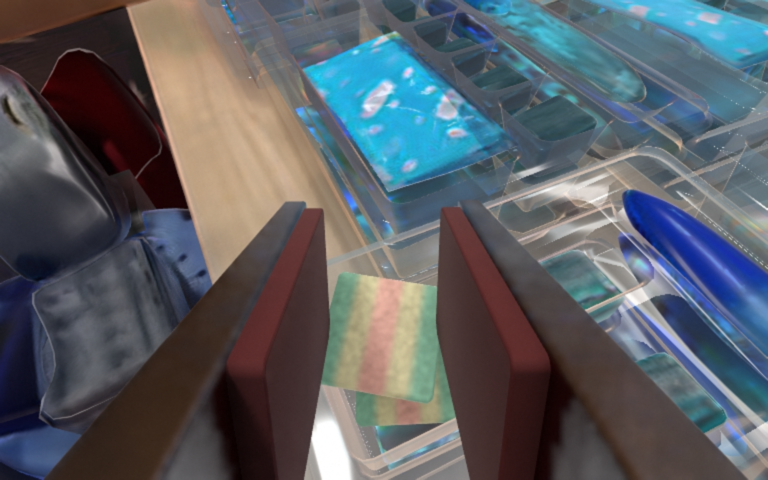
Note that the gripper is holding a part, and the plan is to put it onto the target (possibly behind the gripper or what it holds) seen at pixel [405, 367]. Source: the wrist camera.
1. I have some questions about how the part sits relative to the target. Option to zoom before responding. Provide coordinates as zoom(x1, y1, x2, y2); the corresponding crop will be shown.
zoom(240, 230, 490, 480)
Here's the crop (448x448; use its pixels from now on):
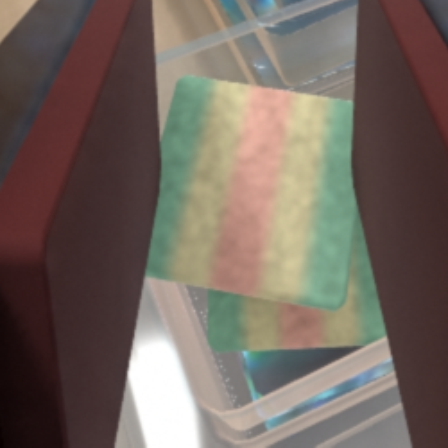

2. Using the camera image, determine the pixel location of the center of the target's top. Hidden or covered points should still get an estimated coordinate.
x=296, y=246

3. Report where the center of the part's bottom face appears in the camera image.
x=254, y=189

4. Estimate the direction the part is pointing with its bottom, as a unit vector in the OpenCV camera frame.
[-0.01, 0.58, 0.82]

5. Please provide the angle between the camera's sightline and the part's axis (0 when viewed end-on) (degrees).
23 degrees

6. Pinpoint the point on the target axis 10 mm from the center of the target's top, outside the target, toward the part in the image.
x=293, y=208

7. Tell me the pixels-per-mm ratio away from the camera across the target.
8.3

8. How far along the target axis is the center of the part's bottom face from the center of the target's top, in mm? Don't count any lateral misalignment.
14.2 mm

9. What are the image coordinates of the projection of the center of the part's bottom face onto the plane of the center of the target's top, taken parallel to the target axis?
x=263, y=246

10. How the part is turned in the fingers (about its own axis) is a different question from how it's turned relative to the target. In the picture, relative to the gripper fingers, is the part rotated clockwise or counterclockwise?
It's rotated clockwise.

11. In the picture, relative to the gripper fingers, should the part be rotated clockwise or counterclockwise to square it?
It should be rotated counterclockwise.

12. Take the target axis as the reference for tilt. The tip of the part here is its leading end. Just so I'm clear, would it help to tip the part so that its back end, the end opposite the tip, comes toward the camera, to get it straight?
No

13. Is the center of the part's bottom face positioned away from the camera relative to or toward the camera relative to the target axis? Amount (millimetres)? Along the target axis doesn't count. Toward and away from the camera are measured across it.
Away, 0.5 mm

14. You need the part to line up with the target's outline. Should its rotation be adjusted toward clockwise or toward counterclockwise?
It should be adjusted toward counterclockwise.

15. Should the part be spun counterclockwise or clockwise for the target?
Counterclockwise

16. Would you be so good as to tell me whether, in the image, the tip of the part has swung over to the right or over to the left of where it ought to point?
It has swung 4° over to the left.

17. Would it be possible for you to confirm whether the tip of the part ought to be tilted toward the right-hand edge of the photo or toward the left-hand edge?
It ought to be tilted toward the right-hand edge.

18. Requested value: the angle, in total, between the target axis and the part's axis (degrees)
6 degrees
